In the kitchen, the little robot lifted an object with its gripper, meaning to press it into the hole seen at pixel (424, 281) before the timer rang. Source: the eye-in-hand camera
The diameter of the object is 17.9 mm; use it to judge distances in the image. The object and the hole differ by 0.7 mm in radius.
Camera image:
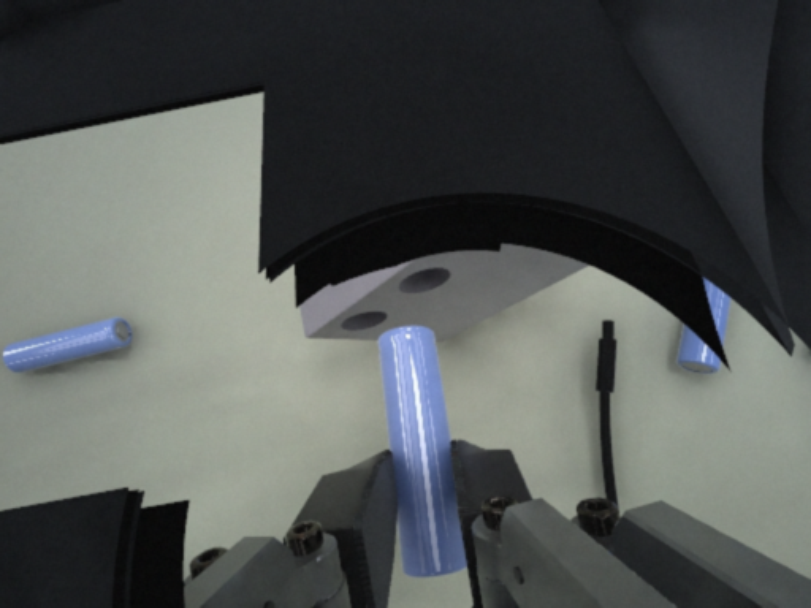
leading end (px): (405, 334)
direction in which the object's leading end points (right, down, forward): [-0.13, -0.91, 0.39]
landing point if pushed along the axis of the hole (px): (390, 276)
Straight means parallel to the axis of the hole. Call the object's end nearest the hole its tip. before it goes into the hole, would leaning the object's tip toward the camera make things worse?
no
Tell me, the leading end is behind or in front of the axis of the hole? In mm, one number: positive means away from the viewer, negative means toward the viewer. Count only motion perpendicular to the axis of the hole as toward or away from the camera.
-12.4
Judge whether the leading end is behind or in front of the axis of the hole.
in front
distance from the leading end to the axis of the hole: 16.6 mm
